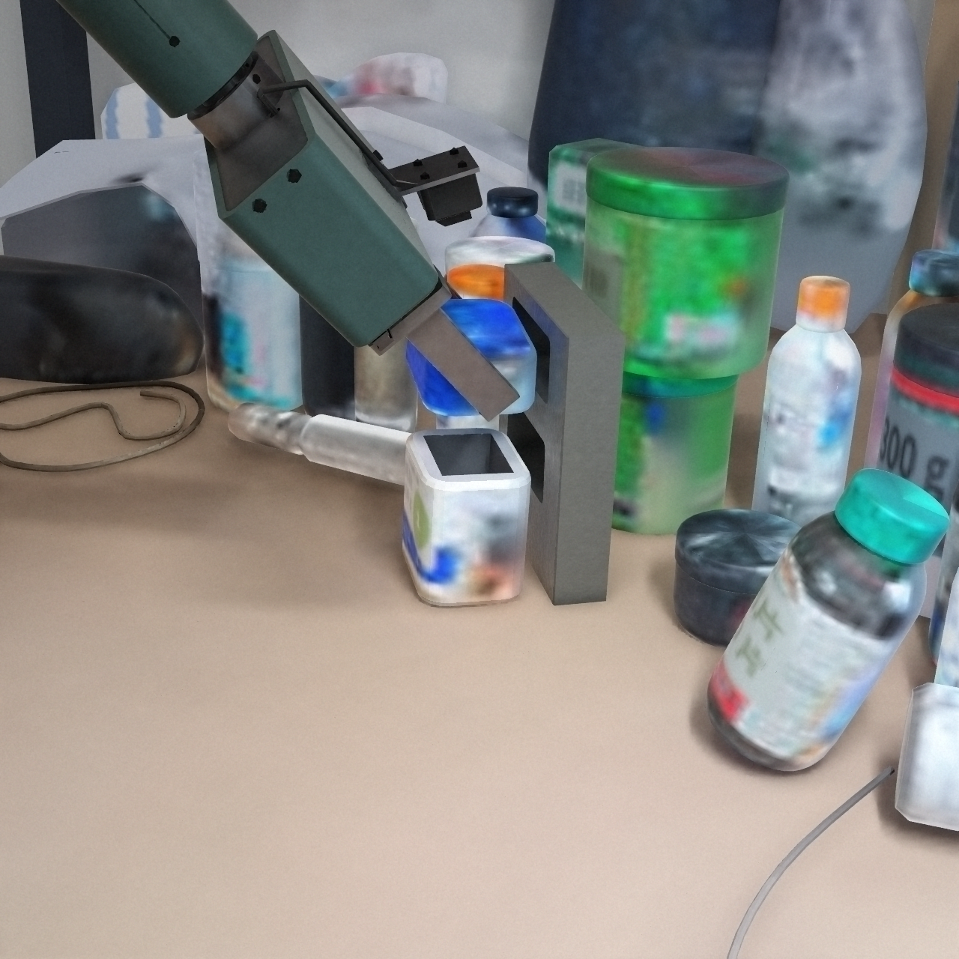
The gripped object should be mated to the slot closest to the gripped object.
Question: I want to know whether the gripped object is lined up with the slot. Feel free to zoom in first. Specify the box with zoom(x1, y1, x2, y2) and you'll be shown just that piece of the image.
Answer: zoom(380, 280, 620, 520)
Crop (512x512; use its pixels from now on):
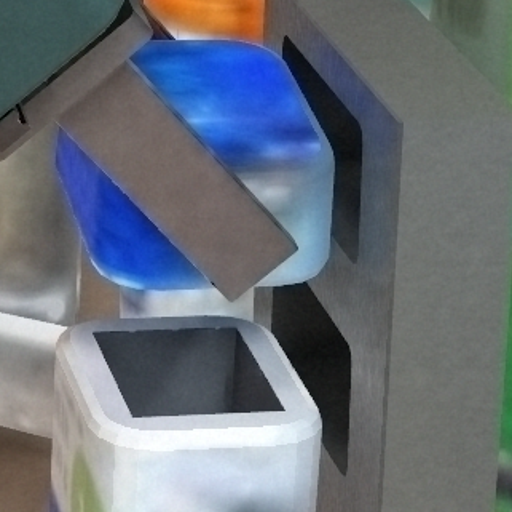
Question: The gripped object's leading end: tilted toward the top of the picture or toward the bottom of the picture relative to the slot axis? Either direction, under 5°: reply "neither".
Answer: neither
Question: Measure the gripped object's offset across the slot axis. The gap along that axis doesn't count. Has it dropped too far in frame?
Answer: Yes
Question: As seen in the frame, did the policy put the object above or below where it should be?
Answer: Below
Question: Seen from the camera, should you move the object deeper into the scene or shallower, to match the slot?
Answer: Deeper
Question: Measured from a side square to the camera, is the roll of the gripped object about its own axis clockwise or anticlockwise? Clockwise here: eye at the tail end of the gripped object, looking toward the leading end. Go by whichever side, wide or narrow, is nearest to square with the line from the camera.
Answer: Clockwise
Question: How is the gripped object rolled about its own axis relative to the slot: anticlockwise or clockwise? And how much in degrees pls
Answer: Clockwise, 8°
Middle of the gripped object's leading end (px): (307, 155)
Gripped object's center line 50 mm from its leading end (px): (76, 170)
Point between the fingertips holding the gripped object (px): (218, 183)
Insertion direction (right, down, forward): [0.97, -0.07, 0.21]
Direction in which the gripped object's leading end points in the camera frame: [0.97, -0.08, 0.21]
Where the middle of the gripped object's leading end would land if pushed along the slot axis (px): (322, 154)
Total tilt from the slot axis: 1°
